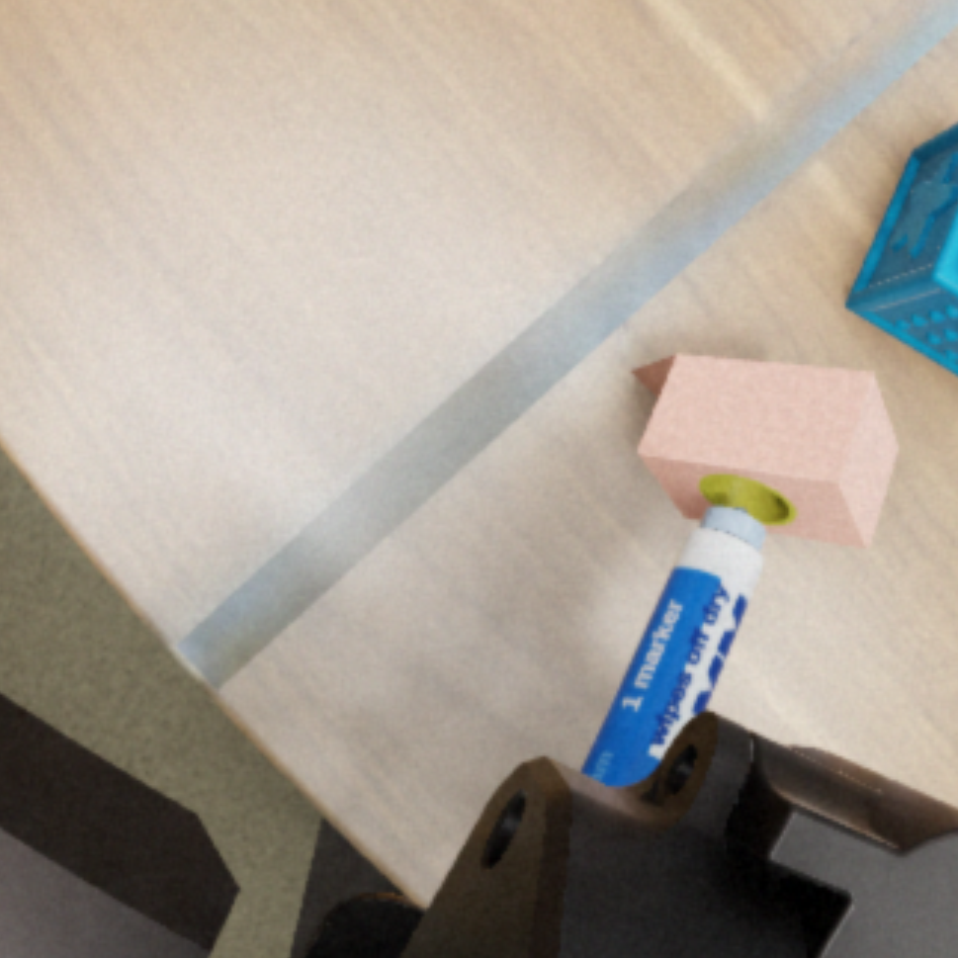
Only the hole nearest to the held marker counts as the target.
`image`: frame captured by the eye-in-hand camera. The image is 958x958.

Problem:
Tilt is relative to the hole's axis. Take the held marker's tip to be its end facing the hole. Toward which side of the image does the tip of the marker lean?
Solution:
Right

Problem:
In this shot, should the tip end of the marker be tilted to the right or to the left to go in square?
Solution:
It should be tilted to the left.

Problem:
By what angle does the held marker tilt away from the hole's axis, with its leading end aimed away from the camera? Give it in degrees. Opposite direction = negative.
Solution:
1

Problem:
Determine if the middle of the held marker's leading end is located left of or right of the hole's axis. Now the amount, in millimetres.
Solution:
0.6 mm left

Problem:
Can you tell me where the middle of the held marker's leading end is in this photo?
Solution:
[741, 507]

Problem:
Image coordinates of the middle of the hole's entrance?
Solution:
[747, 500]

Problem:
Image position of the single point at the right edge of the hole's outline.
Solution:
[789, 515]

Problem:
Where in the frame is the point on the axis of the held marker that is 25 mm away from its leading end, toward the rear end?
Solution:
[696, 617]

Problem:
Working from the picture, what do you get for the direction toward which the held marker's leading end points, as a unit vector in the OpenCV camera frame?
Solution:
[0.42, -0.80, 0.43]

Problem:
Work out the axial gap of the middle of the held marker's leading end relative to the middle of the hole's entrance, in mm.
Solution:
2.8

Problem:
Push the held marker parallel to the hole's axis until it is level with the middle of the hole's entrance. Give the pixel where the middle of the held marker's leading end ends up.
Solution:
[746, 496]
